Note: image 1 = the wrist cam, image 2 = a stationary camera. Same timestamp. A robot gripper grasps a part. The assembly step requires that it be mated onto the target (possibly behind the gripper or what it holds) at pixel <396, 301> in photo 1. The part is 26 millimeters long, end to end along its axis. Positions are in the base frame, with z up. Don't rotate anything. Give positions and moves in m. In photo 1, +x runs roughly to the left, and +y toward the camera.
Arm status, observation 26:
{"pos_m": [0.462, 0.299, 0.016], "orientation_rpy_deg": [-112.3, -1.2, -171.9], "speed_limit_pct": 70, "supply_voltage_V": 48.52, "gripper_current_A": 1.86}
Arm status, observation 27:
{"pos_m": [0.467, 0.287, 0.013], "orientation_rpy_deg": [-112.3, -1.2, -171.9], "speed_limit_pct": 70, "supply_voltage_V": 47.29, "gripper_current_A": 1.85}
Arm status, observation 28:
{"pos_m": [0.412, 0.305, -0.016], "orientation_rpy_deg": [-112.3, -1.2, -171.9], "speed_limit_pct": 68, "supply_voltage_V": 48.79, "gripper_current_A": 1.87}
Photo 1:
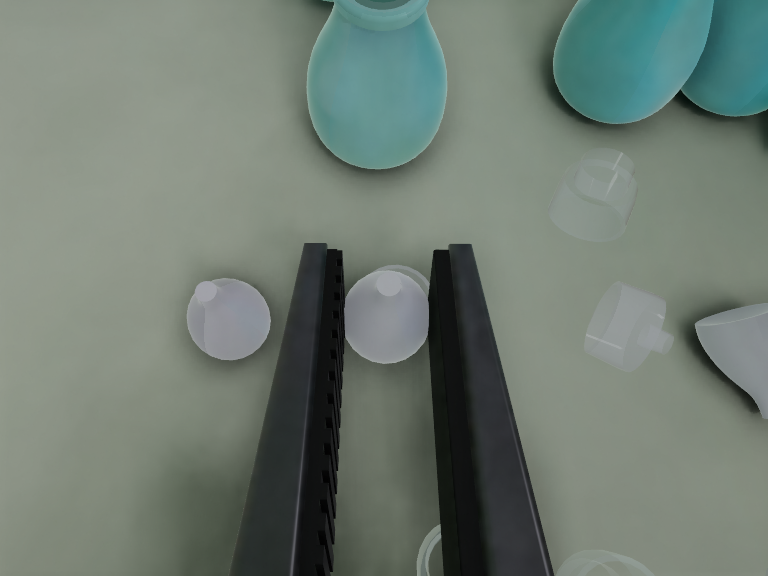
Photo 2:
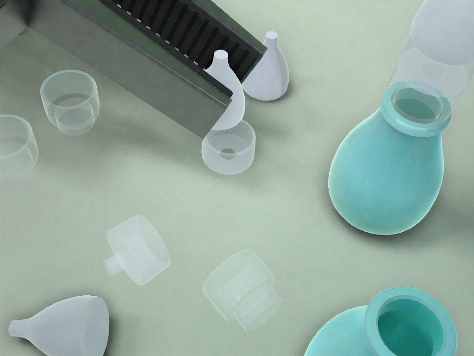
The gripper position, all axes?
[0.412, 0.305, -0.016]
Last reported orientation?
[-112.3, -1.2, -171.9]
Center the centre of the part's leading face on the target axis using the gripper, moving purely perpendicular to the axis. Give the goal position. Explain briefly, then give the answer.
Now at [0.412, 0.305, -0.016]
Move by [-0.002, -0.007, 0.000]
x: 0.412 - 0.002 = 0.410
y: 0.305 - 0.007 = 0.298
z: -0.016 + 0.000 = -0.016
Answer: [0.410, 0.298, -0.016]
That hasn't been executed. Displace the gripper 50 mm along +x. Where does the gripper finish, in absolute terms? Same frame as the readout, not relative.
[0.462, 0.305, -0.016]
